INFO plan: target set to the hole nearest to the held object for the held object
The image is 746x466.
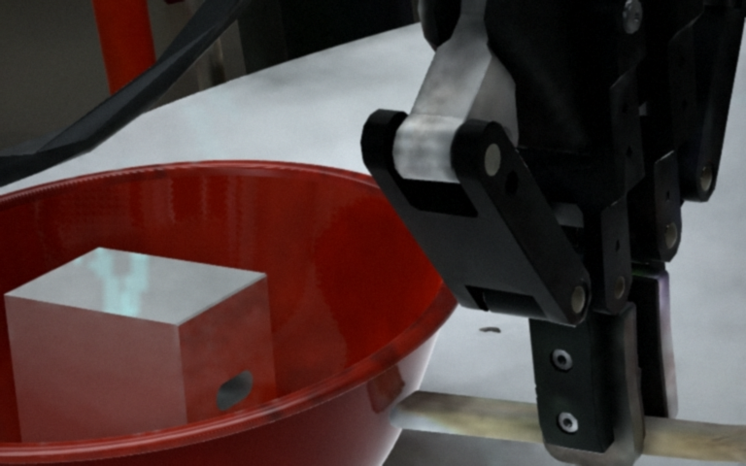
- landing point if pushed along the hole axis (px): (241,378)
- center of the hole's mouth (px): (234,390)
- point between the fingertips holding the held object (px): (613,442)
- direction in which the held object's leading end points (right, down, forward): [-0.84, -0.04, 0.54]
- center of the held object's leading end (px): (403,408)
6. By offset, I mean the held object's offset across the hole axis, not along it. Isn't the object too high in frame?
Yes
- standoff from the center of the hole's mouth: 44.5 mm
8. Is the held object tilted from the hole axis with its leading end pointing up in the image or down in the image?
down
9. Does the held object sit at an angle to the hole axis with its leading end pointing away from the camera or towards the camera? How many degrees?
away, 2 deg
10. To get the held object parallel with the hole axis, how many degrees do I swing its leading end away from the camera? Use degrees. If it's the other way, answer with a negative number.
-2
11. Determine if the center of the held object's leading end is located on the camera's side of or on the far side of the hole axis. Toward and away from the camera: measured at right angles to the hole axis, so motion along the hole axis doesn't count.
far side
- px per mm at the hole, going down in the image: 4.3
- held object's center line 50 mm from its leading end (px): (601,428)
